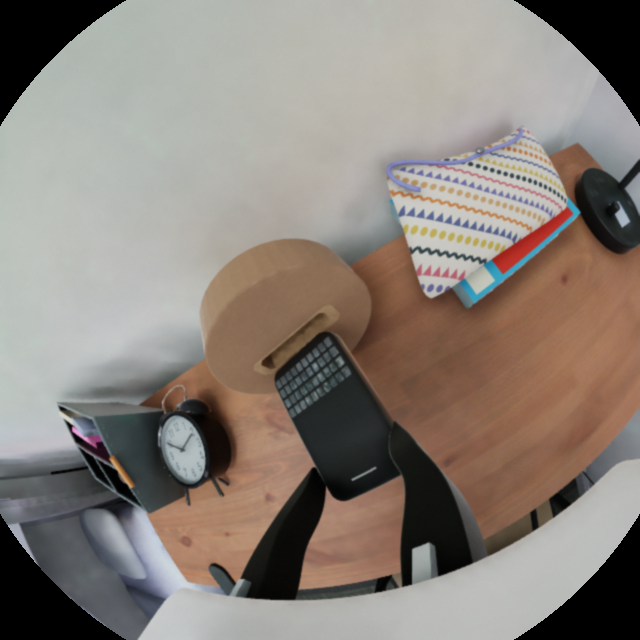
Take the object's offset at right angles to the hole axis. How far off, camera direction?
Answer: 2 mm too far from the camera.
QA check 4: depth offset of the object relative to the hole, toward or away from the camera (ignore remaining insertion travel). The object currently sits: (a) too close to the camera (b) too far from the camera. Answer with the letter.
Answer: b
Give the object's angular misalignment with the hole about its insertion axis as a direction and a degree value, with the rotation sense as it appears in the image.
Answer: anticlockwise 10 deg
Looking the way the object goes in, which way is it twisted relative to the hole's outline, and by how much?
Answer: Counterclockwise, 10°
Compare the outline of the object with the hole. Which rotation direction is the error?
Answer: Counterclockwise
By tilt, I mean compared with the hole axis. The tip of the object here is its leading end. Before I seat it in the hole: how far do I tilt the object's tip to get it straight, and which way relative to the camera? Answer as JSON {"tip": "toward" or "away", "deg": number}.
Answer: {"tip": "away", "deg": 8}
